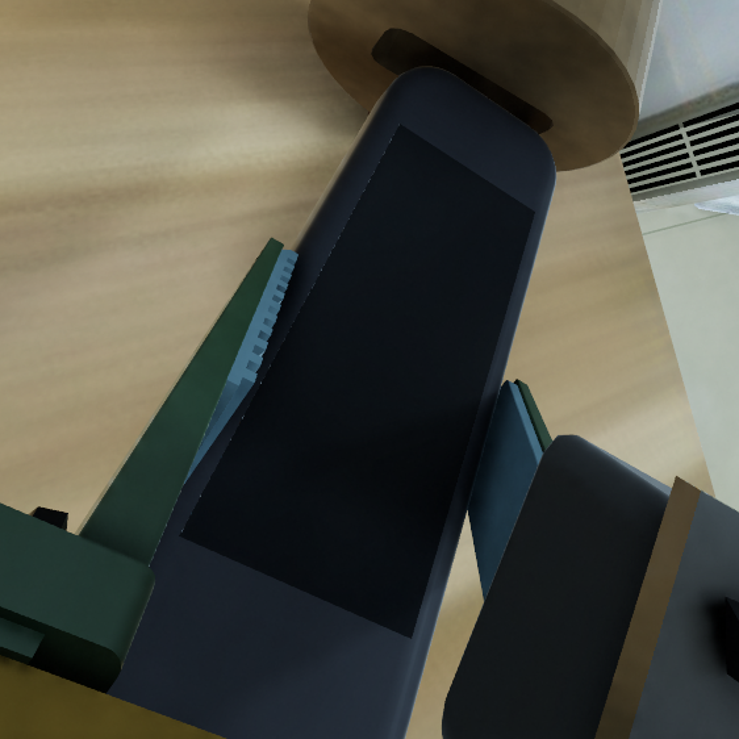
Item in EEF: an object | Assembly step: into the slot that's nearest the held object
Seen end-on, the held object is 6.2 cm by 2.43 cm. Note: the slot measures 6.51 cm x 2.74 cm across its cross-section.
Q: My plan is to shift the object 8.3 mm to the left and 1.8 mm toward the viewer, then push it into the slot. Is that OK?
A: Not yet. Tilt the object's tail end 9.1° away from the viewer, pivoting on its leading end. Then make that move, and push it straight in.
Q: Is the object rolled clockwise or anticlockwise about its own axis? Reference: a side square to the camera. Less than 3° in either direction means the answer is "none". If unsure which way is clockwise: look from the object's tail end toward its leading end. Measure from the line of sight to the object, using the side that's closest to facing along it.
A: clockwise
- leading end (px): [479, 111]
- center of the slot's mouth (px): [461, 89]
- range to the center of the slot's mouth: 18.0 cm
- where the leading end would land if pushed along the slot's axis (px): [483, 100]
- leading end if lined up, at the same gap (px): [457, 99]
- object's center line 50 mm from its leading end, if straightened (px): [426, 250]
